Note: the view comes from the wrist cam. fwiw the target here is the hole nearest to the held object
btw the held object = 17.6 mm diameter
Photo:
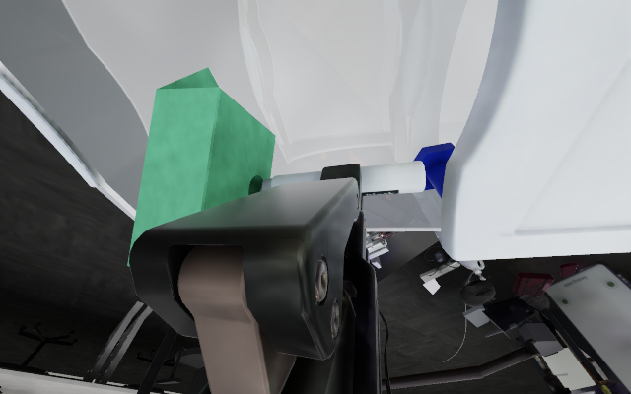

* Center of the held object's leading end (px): (260,190)
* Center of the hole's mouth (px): (257,190)
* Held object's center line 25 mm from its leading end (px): (294,187)
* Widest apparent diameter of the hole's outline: 30 px
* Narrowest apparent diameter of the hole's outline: 15 px
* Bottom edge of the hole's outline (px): (255,205)
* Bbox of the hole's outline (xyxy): [248, 175, 264, 205]
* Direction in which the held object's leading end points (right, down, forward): [-0.95, 0.07, 0.29]
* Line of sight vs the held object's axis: 59°
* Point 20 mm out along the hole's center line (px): (284,193)
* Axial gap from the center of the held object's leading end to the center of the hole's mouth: 1.6 mm
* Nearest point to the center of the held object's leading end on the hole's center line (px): (259,190)
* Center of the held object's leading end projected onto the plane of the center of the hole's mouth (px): (258,190)
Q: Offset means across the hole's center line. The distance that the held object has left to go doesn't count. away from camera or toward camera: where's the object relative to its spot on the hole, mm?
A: away from camera, 2.3 mm
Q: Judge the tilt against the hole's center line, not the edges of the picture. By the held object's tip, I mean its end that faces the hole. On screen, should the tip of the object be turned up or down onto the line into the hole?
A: up
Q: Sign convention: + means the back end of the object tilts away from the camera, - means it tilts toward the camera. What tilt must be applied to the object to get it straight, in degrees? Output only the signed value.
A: +3
